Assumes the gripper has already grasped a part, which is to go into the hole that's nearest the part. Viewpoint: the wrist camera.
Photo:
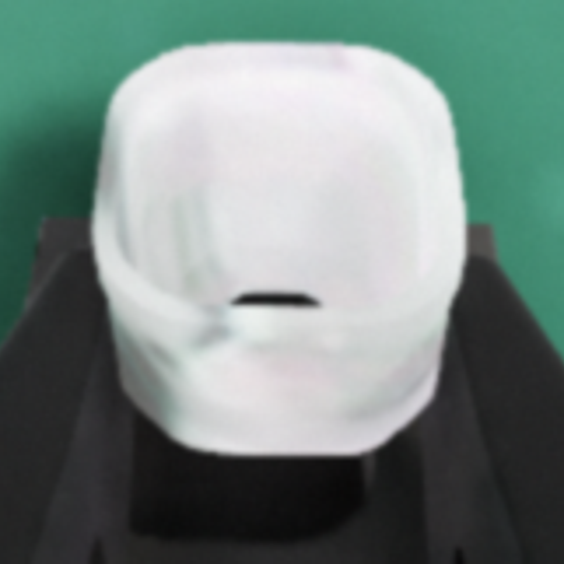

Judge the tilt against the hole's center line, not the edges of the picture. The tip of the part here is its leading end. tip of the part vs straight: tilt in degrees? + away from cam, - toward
+8°

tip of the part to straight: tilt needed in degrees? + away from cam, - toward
-8°

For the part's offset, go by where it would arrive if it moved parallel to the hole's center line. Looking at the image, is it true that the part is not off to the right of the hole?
No

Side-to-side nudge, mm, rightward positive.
-3 mm

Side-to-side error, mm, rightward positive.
3 mm

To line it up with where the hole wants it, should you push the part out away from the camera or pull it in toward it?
Push out

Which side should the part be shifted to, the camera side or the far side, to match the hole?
The far side, 3 mm.
